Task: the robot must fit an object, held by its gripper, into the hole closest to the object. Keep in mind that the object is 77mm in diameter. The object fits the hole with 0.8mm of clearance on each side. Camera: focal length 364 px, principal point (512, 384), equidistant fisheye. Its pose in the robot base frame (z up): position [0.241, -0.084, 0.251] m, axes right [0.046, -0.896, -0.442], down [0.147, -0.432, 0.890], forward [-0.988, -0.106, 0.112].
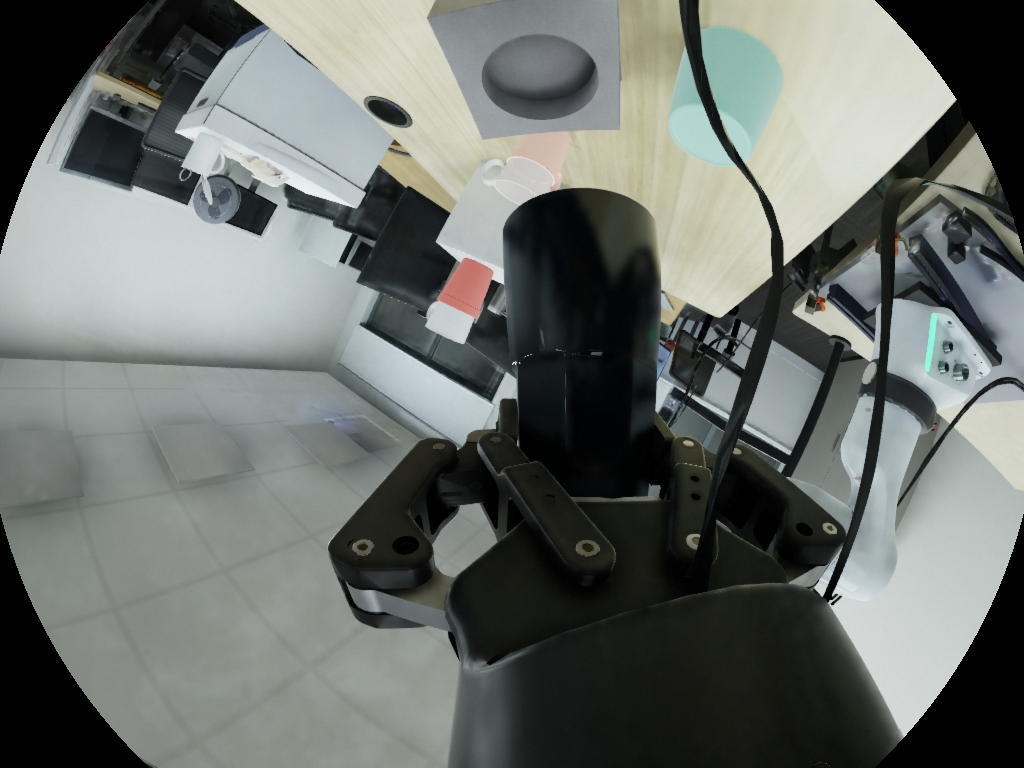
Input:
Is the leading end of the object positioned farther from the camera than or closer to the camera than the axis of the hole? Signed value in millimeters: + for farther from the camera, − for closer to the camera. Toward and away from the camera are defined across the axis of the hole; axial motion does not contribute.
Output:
3.2
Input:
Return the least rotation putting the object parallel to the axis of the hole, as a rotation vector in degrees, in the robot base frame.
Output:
[0, -3, -1]
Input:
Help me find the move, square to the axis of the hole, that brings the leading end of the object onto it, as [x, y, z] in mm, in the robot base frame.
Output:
[-0.6, 18.8, 8.2]
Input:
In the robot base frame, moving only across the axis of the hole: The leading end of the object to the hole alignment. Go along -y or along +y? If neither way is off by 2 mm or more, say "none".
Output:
+y
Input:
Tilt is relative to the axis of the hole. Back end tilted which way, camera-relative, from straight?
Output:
Toward the camera.
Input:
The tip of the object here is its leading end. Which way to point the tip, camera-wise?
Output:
Toward the camera.
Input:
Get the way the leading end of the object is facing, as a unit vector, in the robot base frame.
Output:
[-0.32, 0.37, -0.87]
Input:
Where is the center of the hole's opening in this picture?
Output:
(540, 80)
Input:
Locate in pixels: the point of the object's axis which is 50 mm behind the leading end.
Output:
(583, 331)
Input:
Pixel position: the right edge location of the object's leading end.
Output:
(656, 240)
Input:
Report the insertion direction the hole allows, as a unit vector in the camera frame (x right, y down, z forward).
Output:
[0.04, -0.99, 0.12]
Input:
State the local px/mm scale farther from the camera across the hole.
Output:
1.1
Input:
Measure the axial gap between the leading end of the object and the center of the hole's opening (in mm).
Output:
130.4 mm
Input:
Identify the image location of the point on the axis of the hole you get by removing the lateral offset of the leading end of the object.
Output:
(539, 233)
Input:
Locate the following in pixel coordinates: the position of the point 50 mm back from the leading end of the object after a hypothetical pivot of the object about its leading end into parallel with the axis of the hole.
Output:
(582, 333)
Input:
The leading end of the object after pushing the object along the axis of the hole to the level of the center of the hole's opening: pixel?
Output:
(570, 83)
